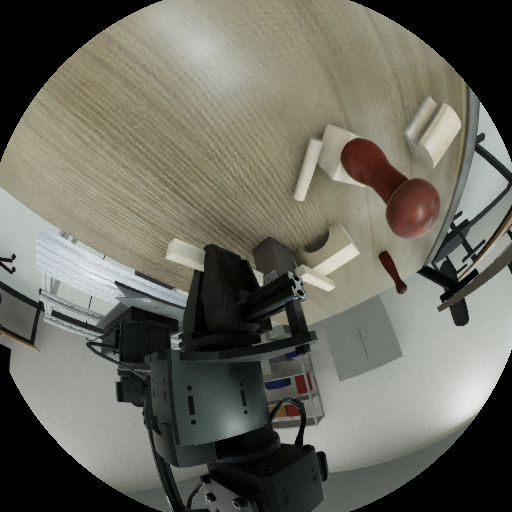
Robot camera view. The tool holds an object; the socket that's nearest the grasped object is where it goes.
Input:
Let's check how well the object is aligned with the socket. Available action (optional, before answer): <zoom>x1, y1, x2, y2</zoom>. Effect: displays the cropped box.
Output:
<zoom>210, 240, 310, 340</zoom>
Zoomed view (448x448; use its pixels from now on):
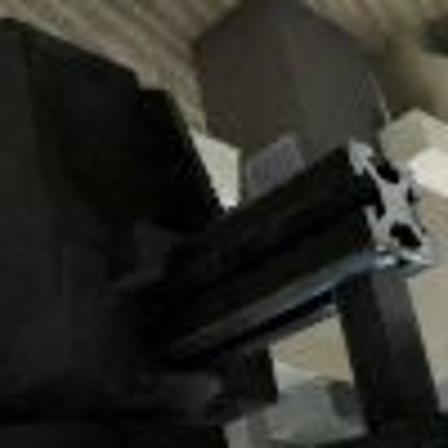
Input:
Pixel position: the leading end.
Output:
(218, 182)
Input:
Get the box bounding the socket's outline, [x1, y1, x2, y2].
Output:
[247, 137, 305, 218]
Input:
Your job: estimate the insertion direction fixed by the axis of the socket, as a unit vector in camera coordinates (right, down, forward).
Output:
[0.71, 0.32, 0.63]
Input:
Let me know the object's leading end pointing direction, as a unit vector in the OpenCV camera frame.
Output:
[0.71, 0.33, 0.62]
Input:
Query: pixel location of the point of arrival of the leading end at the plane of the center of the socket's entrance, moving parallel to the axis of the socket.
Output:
(279, 202)
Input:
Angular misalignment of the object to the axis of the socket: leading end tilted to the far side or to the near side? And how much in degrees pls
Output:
Can't tell exactly from this view: somewhere between 18° to the near side and 10° to the far side. A closer look or another angle would help.
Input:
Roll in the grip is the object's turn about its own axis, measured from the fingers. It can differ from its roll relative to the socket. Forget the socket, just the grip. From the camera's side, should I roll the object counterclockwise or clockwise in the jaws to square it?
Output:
counterclockwise
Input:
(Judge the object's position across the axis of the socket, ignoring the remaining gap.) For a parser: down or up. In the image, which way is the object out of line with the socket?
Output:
down
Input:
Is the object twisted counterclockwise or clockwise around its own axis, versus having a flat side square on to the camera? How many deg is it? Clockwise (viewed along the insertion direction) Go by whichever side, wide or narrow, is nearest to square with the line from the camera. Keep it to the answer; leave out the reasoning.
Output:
26° counterclockwise
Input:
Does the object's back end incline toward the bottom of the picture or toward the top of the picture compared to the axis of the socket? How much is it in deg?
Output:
Hard to tell from this view: somewhere between 21° up and 7° down. I'd look again from closer, or from another side.
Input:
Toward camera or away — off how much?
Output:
3 mm toward the camera.
